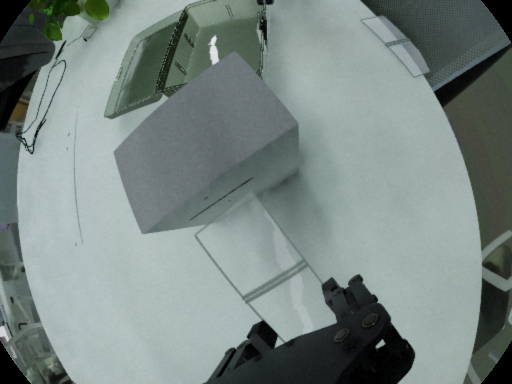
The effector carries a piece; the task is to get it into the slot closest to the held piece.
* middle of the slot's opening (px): (219, 199)
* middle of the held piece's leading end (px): (220, 213)
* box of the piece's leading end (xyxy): [193, 189, 251, 235]
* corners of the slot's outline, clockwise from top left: (188, 220), (252, 176), (253, 177), (191, 220)
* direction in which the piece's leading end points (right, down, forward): [-0.60, -0.79, 0.10]
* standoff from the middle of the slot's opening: 8 mm
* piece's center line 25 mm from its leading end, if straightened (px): (241, 249)
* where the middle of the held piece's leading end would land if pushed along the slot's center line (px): (214, 202)
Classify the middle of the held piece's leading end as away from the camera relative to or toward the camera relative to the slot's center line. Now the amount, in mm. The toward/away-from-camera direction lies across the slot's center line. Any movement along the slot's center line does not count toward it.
Can't tell exactly from this view: somewhere between 4 mm toward and 7 mm away. A closer look or another angle would help.
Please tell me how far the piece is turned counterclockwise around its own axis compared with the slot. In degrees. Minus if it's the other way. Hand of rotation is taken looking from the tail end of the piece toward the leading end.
2
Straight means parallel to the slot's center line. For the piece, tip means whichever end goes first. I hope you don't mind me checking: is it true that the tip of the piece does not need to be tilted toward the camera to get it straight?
Yes
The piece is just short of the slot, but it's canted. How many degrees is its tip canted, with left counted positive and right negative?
+6°
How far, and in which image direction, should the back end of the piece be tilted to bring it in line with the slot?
6° to the left
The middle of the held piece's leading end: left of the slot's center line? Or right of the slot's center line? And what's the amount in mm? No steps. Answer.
4 mm left
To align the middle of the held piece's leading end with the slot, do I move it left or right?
right
